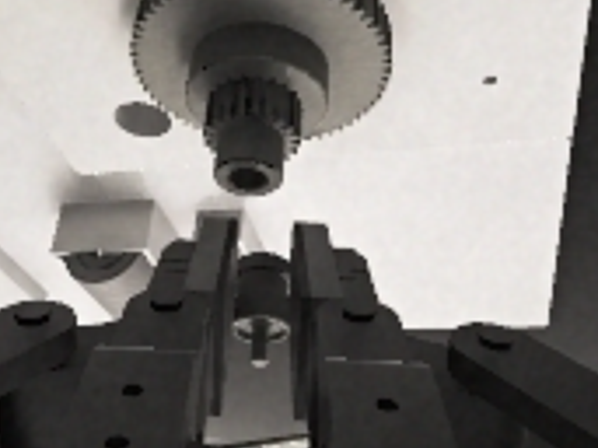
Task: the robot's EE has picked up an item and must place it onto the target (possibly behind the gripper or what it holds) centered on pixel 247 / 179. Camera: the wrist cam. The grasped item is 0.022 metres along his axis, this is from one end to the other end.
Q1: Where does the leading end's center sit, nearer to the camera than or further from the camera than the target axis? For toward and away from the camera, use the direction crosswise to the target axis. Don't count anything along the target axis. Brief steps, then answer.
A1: Leading end at [263, 267], target at [247, 179]
Gap along the axis ≈ 16.1 mm
Pushed straight on, it lands at [268, 203]
Its miss has a component of 21.7 px further from the camera
Scale that way ≈ 2.35 px/mm
Offset = 21.7 / 2.35 = 9.2 mm
Answer: Further
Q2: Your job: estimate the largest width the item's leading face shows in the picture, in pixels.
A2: 64
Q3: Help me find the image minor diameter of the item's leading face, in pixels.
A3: 33
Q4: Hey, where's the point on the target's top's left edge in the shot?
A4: [212, 176]
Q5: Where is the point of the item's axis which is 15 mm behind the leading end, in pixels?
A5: [260, 332]
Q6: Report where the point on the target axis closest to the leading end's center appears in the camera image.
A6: [241, 245]
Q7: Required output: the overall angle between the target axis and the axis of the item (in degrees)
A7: 5
